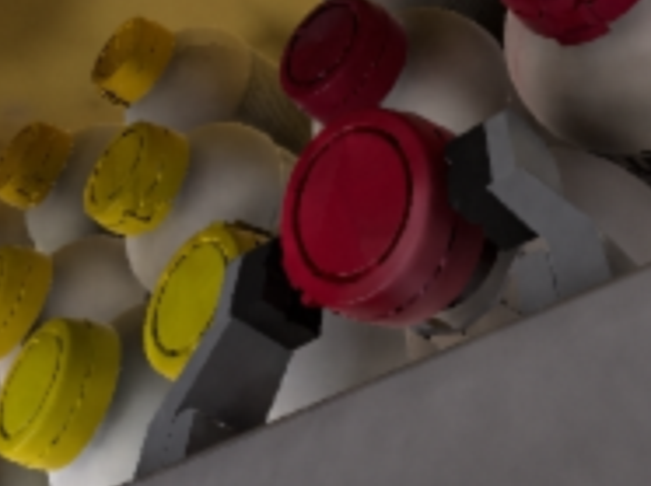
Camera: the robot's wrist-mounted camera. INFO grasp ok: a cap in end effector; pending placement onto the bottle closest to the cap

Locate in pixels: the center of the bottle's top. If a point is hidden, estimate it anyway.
x=442, y=237

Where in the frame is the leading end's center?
x=399, y=221

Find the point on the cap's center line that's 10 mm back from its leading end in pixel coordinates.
x=370, y=212

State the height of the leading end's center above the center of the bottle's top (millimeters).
7.2

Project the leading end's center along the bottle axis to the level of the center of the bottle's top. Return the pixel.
x=418, y=232

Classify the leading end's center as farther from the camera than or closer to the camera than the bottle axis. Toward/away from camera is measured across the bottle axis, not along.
Farther

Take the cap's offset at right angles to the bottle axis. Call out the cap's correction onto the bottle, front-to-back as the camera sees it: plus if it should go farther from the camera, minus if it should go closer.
-6.8 mm

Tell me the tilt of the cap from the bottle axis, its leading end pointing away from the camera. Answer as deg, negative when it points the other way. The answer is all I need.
7

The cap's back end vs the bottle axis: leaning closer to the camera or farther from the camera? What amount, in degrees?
7° closer

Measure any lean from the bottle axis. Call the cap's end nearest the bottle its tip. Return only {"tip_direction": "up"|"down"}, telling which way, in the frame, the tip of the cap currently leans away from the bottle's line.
{"tip_direction": "up"}

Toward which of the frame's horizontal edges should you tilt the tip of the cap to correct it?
Toward the bottom edge

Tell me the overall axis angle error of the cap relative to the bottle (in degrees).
10
